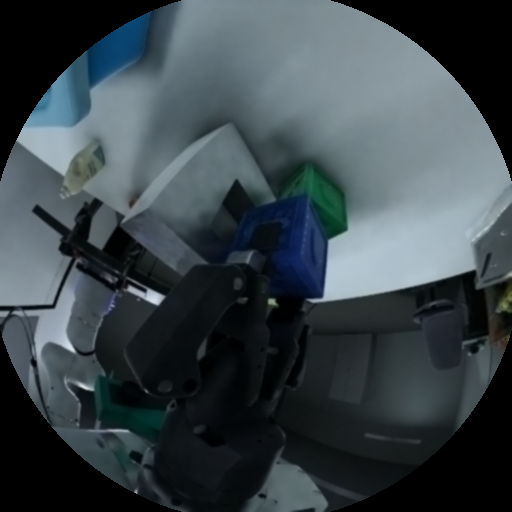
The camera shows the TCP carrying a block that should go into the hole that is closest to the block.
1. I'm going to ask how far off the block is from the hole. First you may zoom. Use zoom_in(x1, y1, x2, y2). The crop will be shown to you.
zoom_in(130, 130, 370, 370)
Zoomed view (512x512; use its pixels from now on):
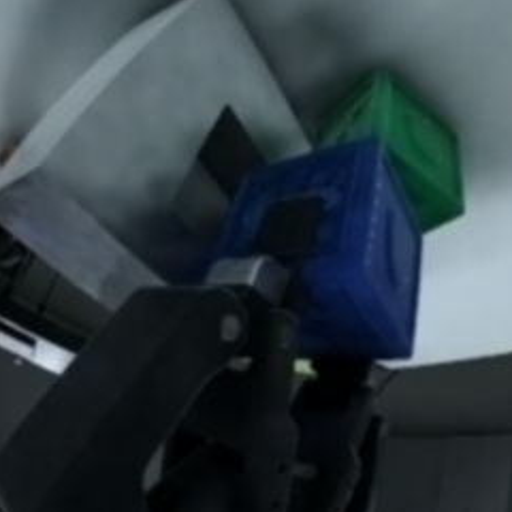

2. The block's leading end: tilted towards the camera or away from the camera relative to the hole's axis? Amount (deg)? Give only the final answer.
Away, 4 degrees

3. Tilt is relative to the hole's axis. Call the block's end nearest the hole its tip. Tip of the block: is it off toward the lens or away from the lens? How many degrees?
Away from the lens, 4°

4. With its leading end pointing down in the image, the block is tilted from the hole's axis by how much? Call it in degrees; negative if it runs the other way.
4
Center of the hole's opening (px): (240, 198)
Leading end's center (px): (263, 268)
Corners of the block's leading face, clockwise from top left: (244, 170), (310, 252), (282, 360), (193, 291)
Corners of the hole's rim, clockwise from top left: (227, 101), (287, 195), (253, 296), (168, 205)
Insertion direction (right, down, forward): [-0.85, 0.03, 0.52]
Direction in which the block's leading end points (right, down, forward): [-0.81, 0.09, 0.58]
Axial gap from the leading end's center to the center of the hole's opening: 7.0 mm
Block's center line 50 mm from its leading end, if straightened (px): (394, 263)
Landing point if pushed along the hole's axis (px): (248, 268)
